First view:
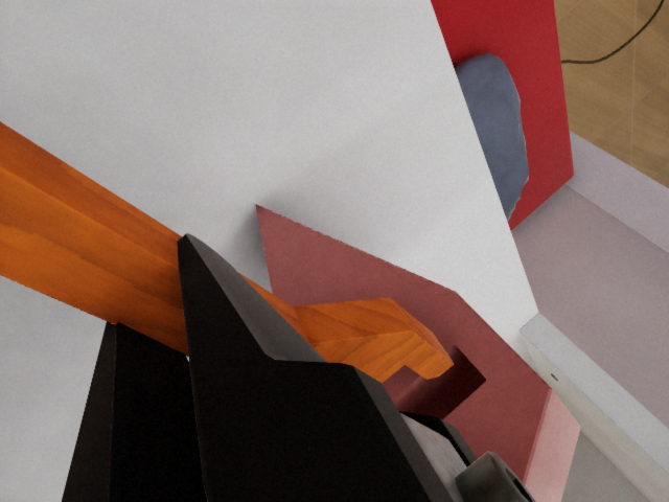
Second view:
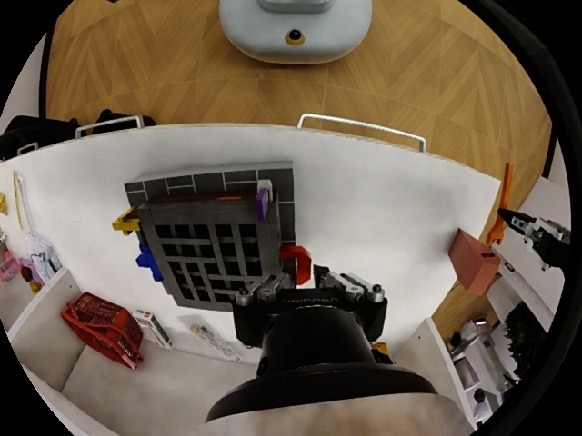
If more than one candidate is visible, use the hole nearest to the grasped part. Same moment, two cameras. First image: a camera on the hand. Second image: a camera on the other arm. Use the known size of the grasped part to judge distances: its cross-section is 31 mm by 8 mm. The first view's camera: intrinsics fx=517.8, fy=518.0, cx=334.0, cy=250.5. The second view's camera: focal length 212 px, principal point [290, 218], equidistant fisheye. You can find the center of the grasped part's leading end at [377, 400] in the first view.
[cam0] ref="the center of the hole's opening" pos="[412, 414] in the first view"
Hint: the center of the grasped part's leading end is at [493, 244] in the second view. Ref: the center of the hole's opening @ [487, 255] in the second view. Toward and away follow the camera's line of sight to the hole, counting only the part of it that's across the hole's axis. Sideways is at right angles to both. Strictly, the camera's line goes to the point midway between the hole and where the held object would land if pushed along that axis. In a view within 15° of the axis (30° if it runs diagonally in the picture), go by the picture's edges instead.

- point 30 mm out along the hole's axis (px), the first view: [347, 386]
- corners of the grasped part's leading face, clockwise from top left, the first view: [308, 431], [432, 331], [455, 364], [323, 468]
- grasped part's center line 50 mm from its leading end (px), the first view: [160, 284]
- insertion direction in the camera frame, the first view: [0.47, 0.40, 0.78]
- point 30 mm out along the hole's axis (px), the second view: [496, 236]
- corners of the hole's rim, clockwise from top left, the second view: [479, 253], [491, 252], [495, 256], [483, 257]
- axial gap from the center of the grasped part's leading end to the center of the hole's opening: 17.9 mm
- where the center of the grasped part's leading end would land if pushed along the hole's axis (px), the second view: [488, 255]
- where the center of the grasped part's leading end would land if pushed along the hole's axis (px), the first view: [412, 415]
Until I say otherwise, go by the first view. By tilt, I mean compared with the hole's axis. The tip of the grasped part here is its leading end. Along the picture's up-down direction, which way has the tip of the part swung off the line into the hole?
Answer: Downward
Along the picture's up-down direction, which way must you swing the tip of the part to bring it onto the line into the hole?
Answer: Upward
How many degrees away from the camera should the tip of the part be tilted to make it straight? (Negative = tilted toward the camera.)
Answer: 8.6°
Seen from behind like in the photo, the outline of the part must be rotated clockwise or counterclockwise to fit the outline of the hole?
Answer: counterclockwise
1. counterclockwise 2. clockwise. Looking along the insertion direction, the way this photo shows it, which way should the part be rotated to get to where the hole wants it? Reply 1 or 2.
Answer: 1
